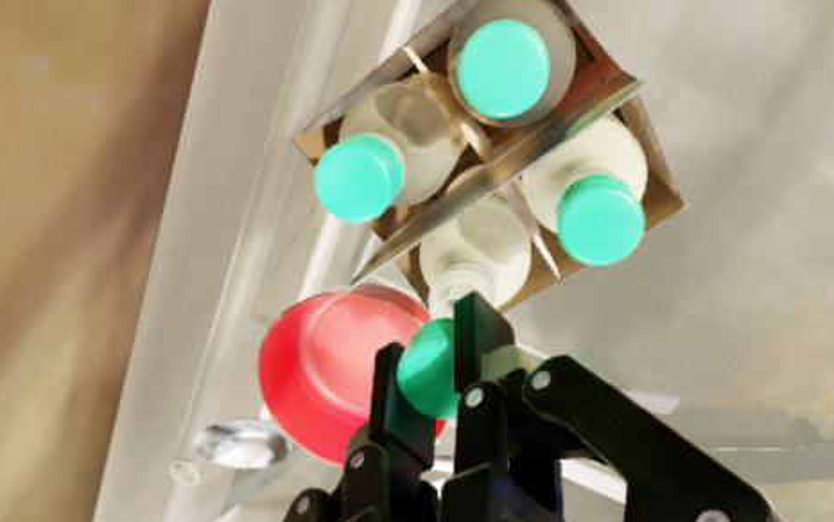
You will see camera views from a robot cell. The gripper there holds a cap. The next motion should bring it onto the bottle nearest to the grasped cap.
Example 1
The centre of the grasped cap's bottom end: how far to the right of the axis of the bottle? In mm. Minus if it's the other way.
0.3
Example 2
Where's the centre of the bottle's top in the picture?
(458, 321)
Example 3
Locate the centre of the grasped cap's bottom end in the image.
(450, 354)
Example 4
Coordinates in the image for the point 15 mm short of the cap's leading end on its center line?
(440, 378)
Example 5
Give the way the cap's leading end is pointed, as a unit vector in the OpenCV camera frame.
[0.23, -0.42, 0.88]
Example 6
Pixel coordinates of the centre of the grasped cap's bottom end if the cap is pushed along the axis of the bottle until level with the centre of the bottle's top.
(459, 321)
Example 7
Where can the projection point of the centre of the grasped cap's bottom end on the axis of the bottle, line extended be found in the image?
(449, 355)
